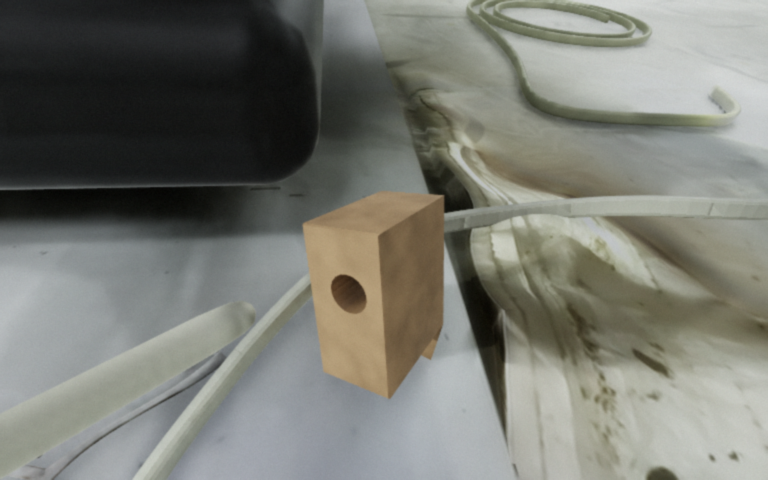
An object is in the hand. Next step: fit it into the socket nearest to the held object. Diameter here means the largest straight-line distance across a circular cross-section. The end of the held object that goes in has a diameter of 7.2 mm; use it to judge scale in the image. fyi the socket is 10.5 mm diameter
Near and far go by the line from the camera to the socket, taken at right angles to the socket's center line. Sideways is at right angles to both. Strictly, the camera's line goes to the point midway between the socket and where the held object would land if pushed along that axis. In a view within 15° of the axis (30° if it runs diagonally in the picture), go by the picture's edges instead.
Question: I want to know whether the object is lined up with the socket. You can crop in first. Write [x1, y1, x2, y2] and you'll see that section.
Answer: [90, 140, 430, 480]
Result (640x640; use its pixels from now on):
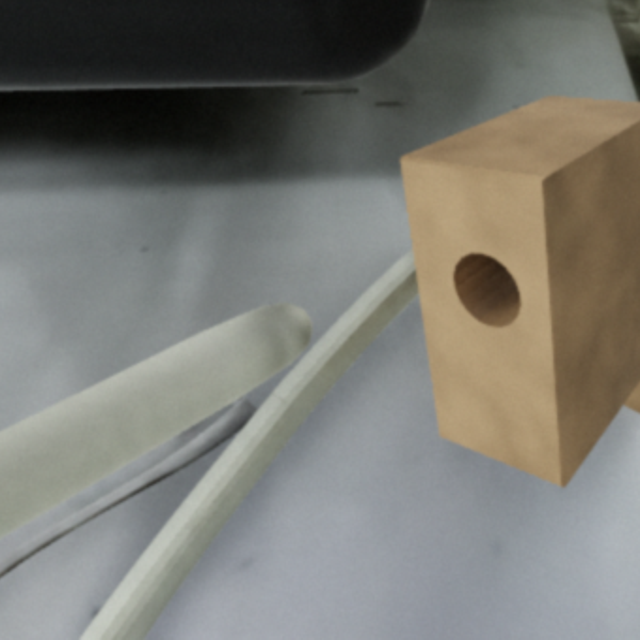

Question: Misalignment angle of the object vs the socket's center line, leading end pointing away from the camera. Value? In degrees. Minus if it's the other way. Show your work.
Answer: If it were straight, the object would be seen about 60° from end-on
It's seen about 69° from end-on
Its back end leans 69 - 60 = 9° farther from the camera, so its leading end points closer to the camera
Answer: -9

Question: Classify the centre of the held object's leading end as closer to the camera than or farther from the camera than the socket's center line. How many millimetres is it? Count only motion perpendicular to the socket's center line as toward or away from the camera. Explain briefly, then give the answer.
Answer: Leading end at [304, 319], socket at [486, 290]
Gap along the axis ≈ 21.2 mm
Pushed straight in, it lands at [437, 240]
Its miss has a component of 12.3 px farther from the camera
Scale that way ≈ 5.35 px/mm
Offset = 12.3 / 5.35 = 2.3 mm
Answer: Farther, 2.3 mm
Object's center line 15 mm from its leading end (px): [150, 402]
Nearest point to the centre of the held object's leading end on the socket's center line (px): [362, 385]
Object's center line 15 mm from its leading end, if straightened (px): [160, 405]
